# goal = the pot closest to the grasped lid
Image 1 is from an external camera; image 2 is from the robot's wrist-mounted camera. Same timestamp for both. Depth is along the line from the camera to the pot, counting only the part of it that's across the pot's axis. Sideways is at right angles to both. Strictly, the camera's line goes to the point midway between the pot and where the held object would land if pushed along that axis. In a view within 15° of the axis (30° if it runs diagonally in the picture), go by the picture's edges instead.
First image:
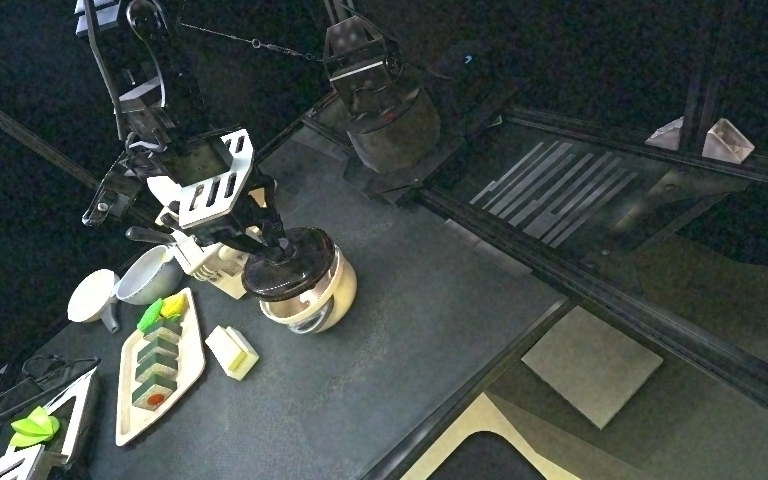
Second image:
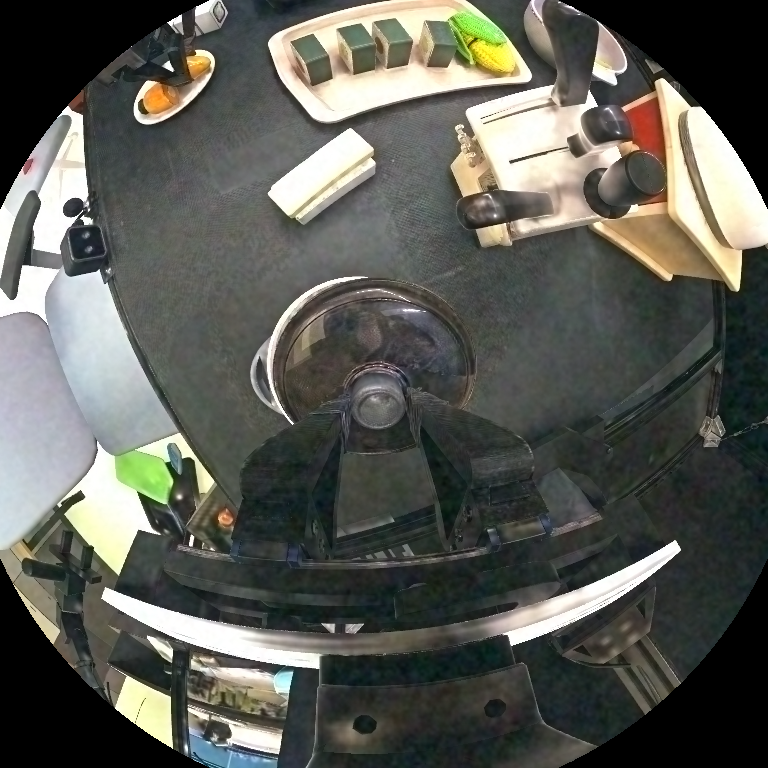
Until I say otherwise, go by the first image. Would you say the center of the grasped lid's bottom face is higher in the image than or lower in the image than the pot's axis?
higher

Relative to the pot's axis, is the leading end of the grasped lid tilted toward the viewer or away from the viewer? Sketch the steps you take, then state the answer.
Leading end at [289, 262]
10 mm back along its center line: [286, 256]
If it were straight, that would be at [284, 257]
The difference has a component of 0.5 px toward the viewer
At about 0.47 px/mm, that's 0.5 / 0.47 = 1.1 mm
Its back end leans asin(1.1 / 10) = 6° that way, so its leading end points away from the viewer
Answer: away

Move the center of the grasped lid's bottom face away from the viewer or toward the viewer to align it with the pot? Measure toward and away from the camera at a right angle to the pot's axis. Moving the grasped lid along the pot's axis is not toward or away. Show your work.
The first image: leading end at [289, 262], pot at [298, 275]
The second image: leading end at [375, 377], pot at [357, 373]
Let g be the gap along the axis, d the offset away from the first image's camera, and s the offset downward in the first image
s ≈ -4.8 mm
In the first image it looks 17.8 mm out along the axis: 0.8 g + 0.6 d = 17.8
In the second image it looks 1.5 mm out along the axis: 0.3 g - 0.64 d - 0.71 s = 1.5
Solving: g = 14.8 mm, d = 9.9 mm
Answer: toward

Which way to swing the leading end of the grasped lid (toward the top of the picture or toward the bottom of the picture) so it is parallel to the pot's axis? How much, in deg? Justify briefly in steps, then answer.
Leading end at [289, 262]
10 mm back along its center line: [286, 256]
If it were straight, that would be at [284, 257]
The difference has a component of 1.9 px toward the top of the picture
At about 0.87 px/mm, that's 1.9 / 0.87 = 2.2 mm
Its back end leans asin(2.2 / 10) = 13° that way, so its leading end points toward the bottom of the picture
Answer: up, 13°
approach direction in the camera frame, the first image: [0.45, 0.59, 0.67]
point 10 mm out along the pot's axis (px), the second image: [356, 378]
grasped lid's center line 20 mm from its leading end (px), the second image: [378, 398]
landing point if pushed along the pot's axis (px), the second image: [375, 370]
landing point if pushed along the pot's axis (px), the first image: [297, 268]

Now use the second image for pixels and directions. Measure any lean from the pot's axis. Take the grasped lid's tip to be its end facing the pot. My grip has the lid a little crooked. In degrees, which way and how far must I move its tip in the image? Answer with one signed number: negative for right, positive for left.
-3°
